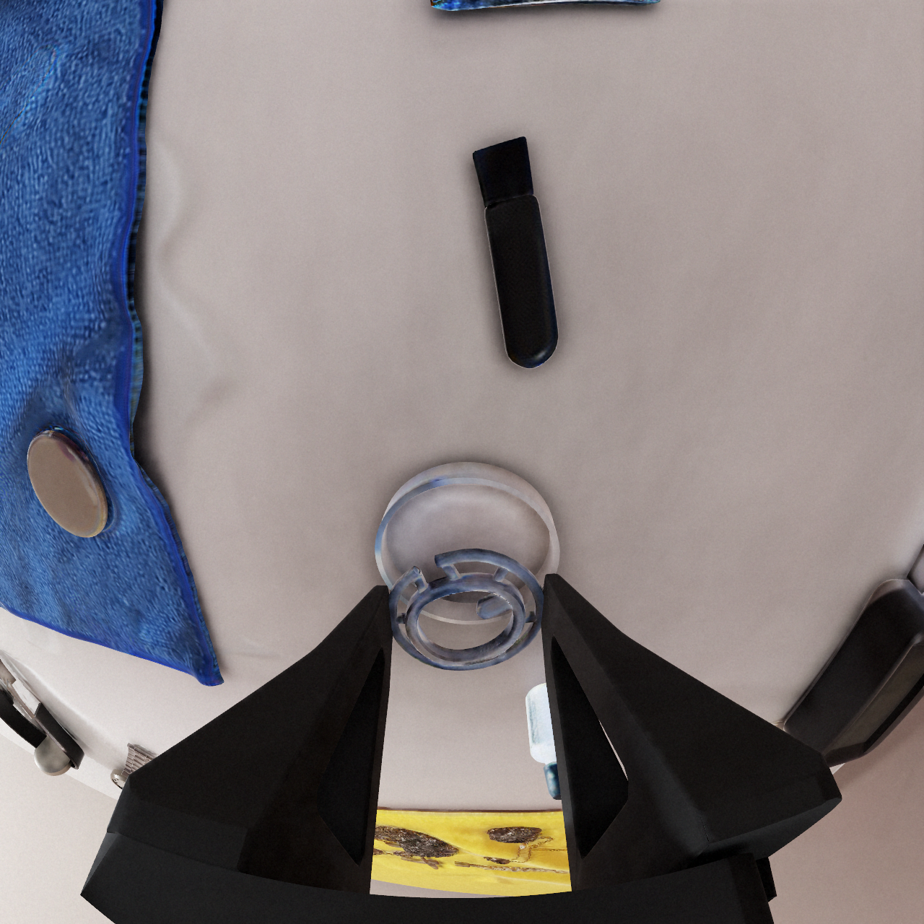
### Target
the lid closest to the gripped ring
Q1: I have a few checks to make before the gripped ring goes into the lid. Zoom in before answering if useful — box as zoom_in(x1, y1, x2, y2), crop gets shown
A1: zoom_in(330, 450, 660, 780)
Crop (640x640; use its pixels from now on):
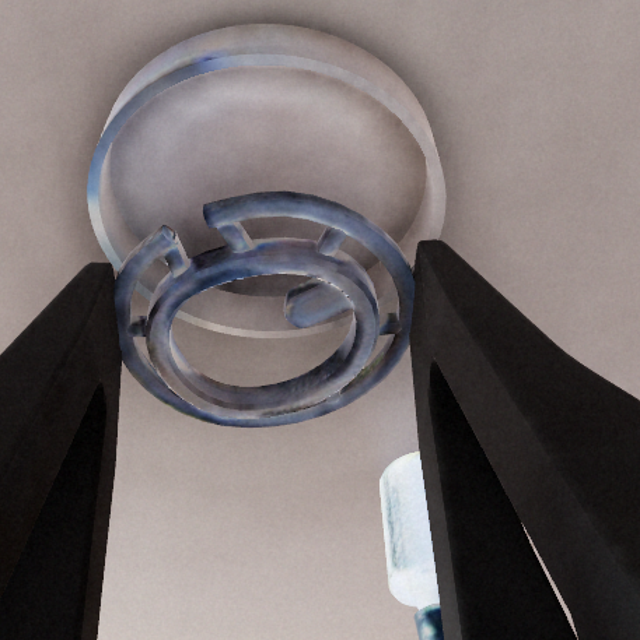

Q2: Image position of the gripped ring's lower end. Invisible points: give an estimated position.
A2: [258, 314]

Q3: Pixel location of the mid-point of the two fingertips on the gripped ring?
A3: [263, 290]

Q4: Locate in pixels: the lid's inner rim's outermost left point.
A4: [97, 200]

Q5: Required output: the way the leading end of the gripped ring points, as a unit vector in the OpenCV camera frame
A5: [-0.01, -0.42, 0.91]

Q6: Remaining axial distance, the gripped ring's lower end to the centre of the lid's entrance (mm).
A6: 12.3 mm

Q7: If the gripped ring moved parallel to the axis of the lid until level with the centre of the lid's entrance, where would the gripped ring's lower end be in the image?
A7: [262, 252]

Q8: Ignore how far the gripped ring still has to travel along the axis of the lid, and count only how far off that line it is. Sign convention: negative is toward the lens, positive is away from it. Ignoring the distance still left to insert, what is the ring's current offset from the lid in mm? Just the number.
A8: 7.0

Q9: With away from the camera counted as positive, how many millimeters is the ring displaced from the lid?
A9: 7.0 mm

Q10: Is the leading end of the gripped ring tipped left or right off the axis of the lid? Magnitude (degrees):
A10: Left, 3°

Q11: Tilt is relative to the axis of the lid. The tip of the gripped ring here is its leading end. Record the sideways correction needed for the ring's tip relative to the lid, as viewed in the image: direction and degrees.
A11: Right, 3°

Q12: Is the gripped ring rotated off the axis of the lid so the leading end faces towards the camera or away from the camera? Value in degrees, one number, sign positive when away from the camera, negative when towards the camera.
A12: 1
